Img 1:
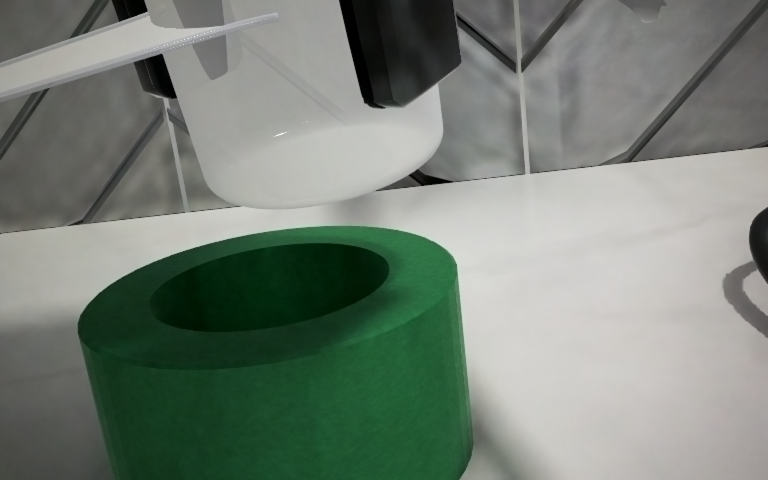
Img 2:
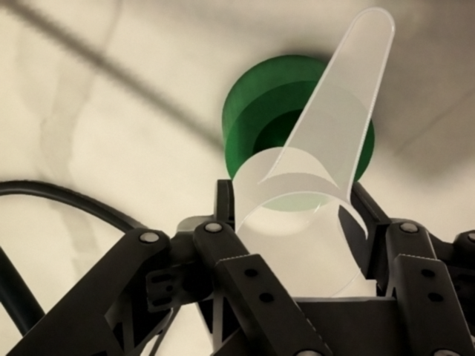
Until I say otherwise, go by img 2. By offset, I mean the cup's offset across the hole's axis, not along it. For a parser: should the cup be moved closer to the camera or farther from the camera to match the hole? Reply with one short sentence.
It should be moved closer to the camera.

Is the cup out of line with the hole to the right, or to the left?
left

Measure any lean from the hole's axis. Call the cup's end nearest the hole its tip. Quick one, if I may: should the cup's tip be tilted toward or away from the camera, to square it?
Toward

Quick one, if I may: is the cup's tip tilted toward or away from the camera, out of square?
Away
